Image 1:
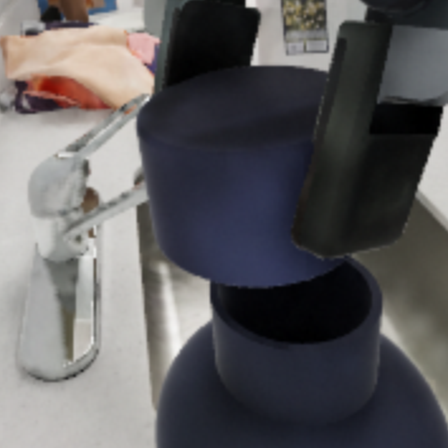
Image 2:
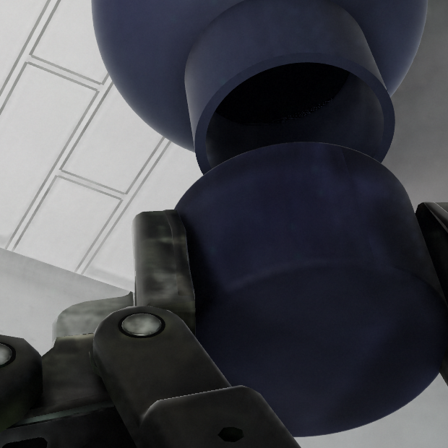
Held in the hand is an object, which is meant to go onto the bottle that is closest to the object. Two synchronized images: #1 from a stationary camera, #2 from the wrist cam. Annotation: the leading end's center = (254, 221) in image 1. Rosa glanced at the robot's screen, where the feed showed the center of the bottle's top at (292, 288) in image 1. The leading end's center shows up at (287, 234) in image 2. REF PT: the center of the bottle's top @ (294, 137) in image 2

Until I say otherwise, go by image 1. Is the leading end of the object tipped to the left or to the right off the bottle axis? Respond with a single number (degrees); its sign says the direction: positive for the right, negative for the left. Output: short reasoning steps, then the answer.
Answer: Leading end at (254, 221)
20 mm back along its center line: (247, 136)
If it were straight, that would be at (250, 136)
The difference has a component of 2.7 px to the left
At about 5.3 px/mm, that's 2.7 / 5.3 = 0.5 mm
Its back end leans asin(0.5 / 20) = 1° that way, so its leading end points to the right
Answer: 1
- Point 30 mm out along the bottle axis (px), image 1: (290, 171)
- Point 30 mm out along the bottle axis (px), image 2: (326, 251)
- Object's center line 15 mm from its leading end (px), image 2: (300, 299)
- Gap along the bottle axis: 18.9 mm
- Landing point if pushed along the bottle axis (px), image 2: (270, 165)
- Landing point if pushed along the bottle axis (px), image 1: (258, 292)
